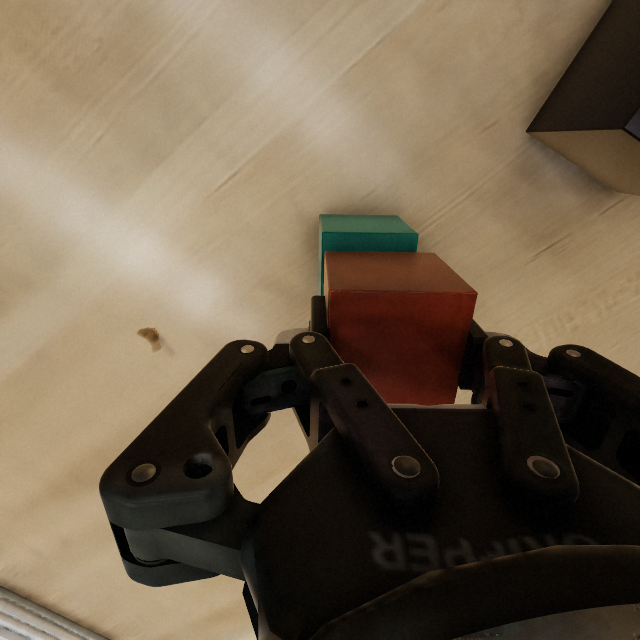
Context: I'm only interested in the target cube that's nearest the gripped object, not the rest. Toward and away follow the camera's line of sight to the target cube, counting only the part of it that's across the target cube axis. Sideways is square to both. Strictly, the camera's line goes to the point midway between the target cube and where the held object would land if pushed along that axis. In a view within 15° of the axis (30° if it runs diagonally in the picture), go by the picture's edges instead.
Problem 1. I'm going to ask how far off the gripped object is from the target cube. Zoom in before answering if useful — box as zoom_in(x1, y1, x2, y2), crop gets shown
zoom_in(280, 210, 530, 460)
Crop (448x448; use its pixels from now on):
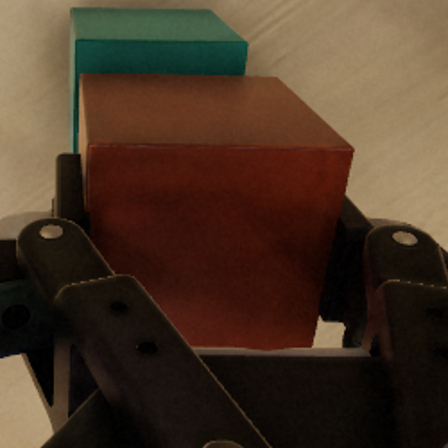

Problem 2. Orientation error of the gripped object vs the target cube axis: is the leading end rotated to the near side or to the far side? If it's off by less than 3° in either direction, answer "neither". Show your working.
If it were straight, the gripped object would be seen about 25° from end-on
It's seen about 25° from end-on
Its back end leans 25 - 25 = 0°
=> neither

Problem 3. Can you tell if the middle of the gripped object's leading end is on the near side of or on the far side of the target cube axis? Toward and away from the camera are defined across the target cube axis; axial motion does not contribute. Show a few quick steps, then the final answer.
Leading end at (171, 166), target cube at (157, 124)
Gap along the axis ≈ 5.8 mm
Pushed straight on, it lands at (168, 157)
Its miss has a component of 35.3 px to the far side
Scale that way ≈ 3.41 px/mm
Offset = 35.3 / 3.41 = 10.4 mm
=> Far side
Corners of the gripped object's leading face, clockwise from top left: (80, 72), (278, 75), (251, 249), (75, 247)
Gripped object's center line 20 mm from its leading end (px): (183, 198)
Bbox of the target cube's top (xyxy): [71, 38, 251, 200]
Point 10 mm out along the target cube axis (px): (162, 137)
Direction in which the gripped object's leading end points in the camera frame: [-0.01, -0.43, 0.90]
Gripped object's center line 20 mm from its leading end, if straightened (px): (184, 199)
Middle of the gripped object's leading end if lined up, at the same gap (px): (160, 131)
